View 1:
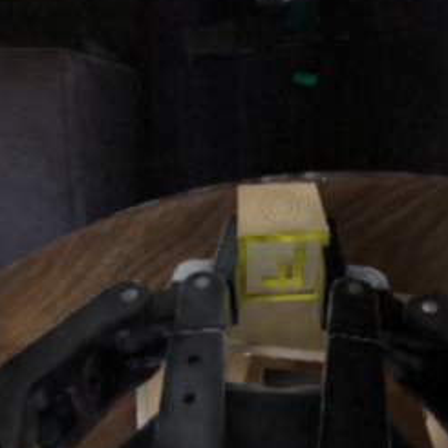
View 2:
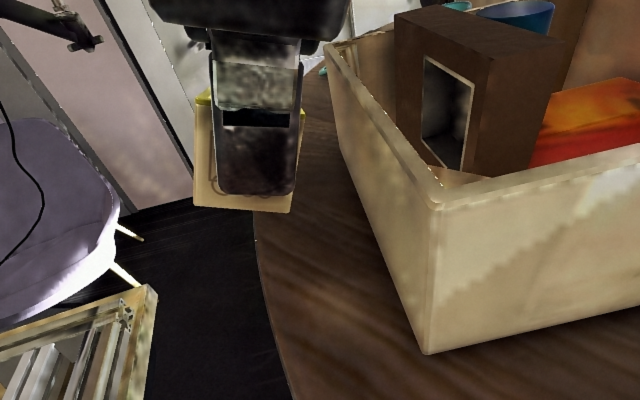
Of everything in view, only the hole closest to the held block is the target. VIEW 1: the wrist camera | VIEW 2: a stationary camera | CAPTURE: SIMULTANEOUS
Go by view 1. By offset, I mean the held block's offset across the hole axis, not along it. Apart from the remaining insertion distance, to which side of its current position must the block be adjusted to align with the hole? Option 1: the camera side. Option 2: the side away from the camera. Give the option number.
2
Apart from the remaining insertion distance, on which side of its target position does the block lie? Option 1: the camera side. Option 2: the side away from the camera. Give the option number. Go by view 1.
1
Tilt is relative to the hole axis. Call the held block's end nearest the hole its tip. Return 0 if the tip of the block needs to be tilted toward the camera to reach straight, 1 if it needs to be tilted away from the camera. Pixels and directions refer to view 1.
0
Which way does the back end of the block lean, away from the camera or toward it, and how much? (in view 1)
Toward the camera, 23 degrees.
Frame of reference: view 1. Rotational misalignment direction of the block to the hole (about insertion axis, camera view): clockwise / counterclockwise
counterclockwise
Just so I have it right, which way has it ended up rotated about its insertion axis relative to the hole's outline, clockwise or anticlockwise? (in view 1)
Anticlockwise
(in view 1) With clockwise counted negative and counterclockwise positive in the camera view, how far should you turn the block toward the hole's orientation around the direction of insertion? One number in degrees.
-12°
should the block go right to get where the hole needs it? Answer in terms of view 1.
yes
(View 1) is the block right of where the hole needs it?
no
